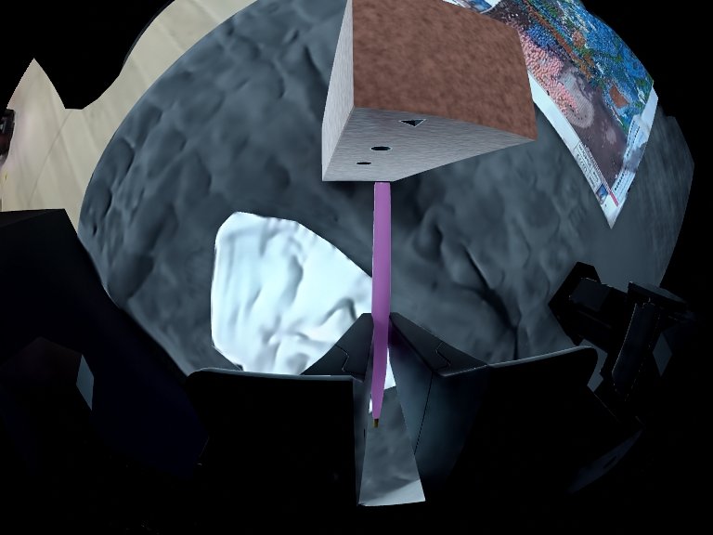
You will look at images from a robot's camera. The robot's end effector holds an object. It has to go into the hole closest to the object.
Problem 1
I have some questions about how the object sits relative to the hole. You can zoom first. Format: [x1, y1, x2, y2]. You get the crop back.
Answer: [290, 120, 460, 290]
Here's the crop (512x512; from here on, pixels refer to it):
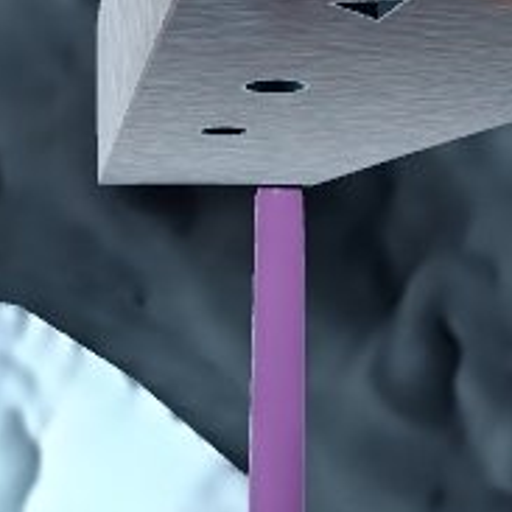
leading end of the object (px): [279, 188]
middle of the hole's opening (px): [275, 86]
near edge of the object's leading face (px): [279, 188]
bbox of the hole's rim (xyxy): [245, 79, 305, 93]
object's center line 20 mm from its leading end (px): [278, 358]
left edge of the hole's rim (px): [244, 87]
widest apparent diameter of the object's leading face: 47 px
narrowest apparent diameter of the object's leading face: 0 px
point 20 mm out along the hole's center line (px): [277, 250]
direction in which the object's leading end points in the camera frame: [-0.01, -0.95, -0.31]
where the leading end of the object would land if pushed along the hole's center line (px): [277, 80]
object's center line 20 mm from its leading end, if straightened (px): [280, 361]
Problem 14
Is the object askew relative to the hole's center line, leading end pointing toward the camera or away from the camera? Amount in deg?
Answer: 6° toward
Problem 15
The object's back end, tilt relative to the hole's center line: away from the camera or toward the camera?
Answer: away
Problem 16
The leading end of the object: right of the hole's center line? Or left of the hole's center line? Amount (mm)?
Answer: 0 mm
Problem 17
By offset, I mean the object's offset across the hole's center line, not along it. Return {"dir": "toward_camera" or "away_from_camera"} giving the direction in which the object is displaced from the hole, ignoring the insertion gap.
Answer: {"dir": "toward_camera"}
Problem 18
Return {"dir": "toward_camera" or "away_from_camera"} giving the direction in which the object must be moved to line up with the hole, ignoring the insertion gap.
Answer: {"dir": "away_from_camera"}
